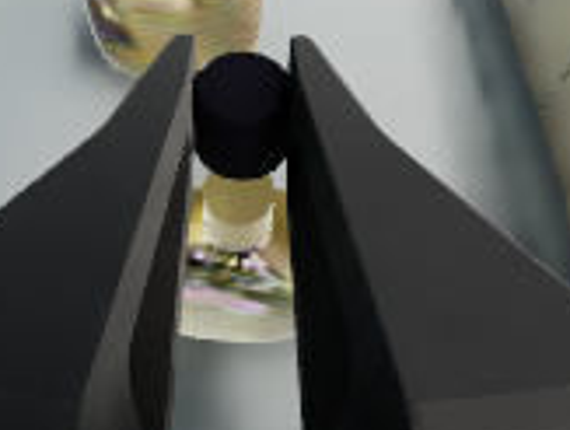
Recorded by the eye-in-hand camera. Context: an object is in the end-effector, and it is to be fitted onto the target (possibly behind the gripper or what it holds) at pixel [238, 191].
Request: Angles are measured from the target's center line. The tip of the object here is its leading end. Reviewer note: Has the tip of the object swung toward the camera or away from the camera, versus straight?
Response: The tip has swung 11° toward the camera.
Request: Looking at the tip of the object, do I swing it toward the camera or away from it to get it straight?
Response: Away
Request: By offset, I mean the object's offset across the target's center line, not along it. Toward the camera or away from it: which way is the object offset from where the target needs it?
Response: Away
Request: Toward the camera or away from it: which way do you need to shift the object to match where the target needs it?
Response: Toward
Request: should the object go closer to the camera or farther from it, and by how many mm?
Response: closer to the camera, 6.2 mm
